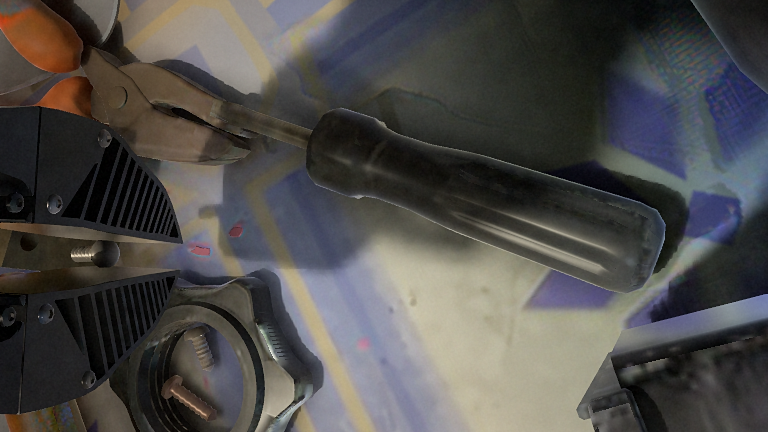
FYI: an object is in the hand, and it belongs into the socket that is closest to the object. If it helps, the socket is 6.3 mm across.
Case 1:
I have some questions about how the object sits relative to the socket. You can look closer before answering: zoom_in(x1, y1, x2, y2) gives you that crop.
zoom_in(0, 130, 170, 300)
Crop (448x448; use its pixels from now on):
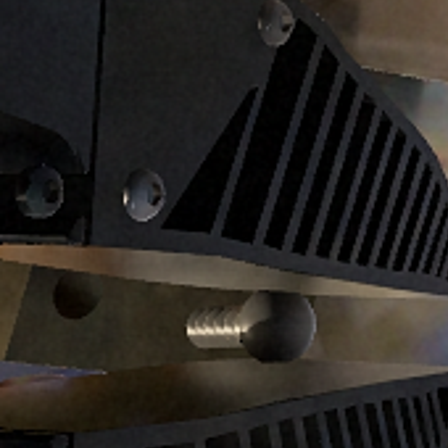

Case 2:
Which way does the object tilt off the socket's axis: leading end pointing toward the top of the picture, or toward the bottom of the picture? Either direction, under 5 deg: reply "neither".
down

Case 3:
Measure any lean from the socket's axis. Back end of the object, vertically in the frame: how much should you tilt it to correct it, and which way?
11°, down

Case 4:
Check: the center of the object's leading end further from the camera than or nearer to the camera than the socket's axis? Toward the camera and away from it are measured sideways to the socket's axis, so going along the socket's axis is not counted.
nearer

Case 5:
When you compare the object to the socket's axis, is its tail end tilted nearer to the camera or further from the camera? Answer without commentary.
nearer
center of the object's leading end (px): x=194, y=327
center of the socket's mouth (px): x=78, y=292
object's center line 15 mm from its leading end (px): x=283, y=325
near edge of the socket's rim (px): x=55, y=285
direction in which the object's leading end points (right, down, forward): [-0.86, 0.05, 0.51]
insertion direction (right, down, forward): [-0.90, -0.20, 0.38]
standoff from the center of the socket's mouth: 19.2 mm
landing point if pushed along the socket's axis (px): x=72, y=289
